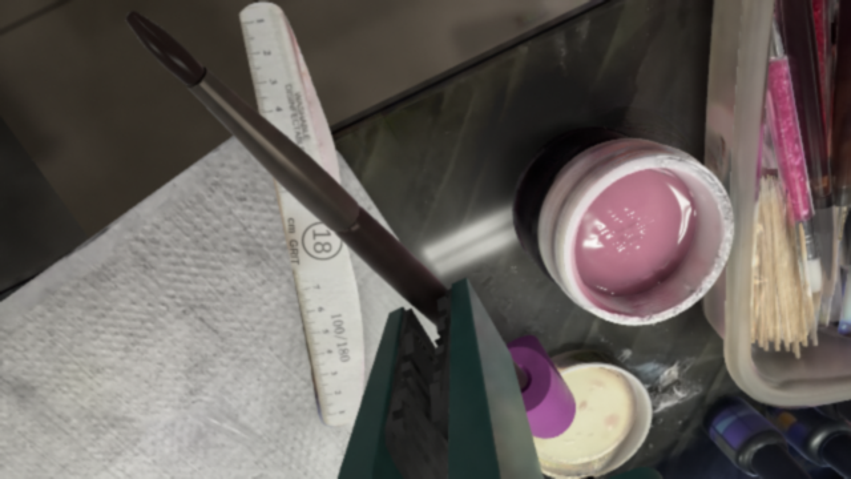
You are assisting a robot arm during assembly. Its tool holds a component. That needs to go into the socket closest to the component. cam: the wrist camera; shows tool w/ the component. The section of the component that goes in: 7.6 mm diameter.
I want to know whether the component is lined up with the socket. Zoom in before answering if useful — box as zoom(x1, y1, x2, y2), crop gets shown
zoom(460, 300, 600, 440)
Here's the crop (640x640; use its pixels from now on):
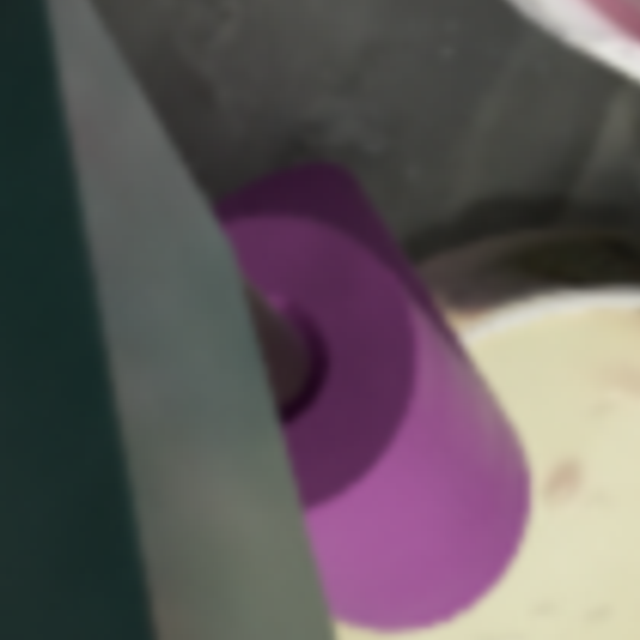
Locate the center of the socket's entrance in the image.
[261, 362]
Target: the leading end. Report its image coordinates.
[273, 372]
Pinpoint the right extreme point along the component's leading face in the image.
[315, 366]
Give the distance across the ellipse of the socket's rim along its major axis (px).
137
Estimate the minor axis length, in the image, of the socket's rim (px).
129
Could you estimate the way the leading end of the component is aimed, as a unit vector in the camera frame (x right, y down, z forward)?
[0.43, 0.48, 0.77]
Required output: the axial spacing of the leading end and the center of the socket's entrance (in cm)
0.15
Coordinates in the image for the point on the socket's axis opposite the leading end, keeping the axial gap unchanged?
[255, 356]
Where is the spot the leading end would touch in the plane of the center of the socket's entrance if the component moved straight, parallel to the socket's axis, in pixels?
[280, 378]
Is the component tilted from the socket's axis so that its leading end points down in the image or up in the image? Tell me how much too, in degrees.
Unclear from this view: somewhere between 25° up and 8° down. I'd look again from closer, or from another side.
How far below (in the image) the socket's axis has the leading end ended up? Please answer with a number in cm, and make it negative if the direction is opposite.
0.14
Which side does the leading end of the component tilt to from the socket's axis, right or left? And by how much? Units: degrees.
Hard to tell from this view: probably between 17° left and 16° right. A closer look or another angle would help.
